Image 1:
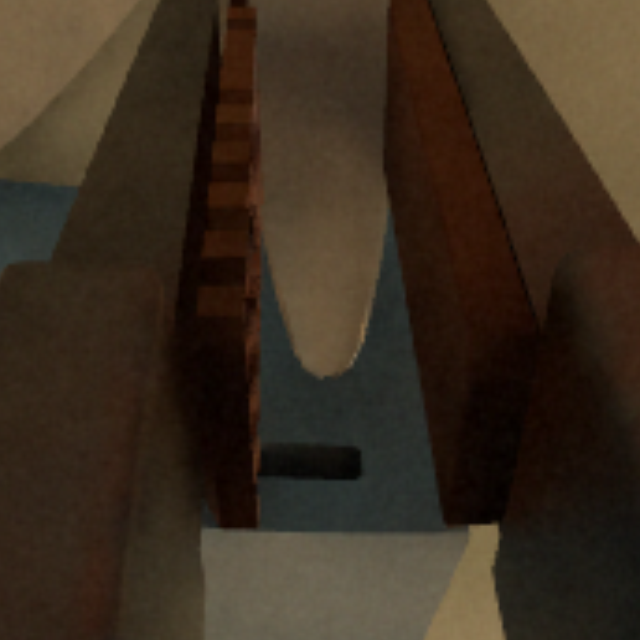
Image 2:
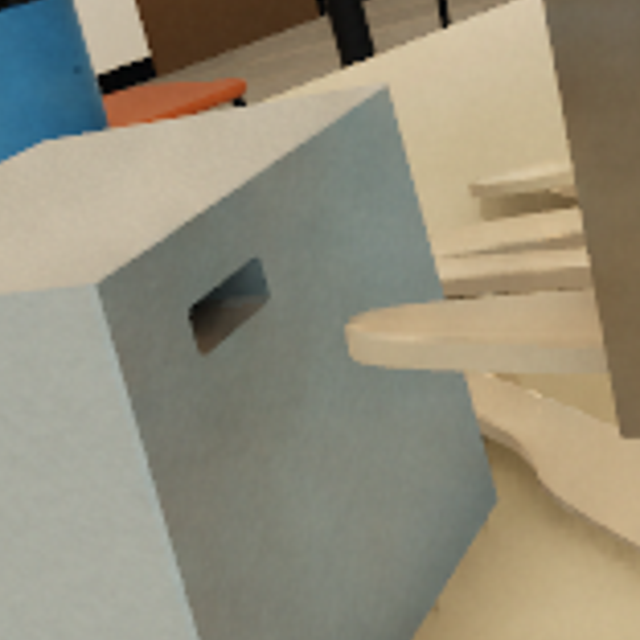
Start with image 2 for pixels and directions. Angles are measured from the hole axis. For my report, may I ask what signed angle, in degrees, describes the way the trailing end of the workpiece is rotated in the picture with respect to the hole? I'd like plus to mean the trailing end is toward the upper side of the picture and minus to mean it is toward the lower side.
-2.7°
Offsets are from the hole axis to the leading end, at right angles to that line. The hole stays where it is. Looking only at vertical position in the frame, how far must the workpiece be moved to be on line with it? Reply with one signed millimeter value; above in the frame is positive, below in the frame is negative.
+3.5 mm
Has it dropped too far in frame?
Yes
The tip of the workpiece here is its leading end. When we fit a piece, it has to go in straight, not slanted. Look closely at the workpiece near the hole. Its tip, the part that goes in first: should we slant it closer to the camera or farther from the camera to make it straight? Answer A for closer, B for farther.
B
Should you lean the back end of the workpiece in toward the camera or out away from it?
toward
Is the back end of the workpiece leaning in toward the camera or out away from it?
away
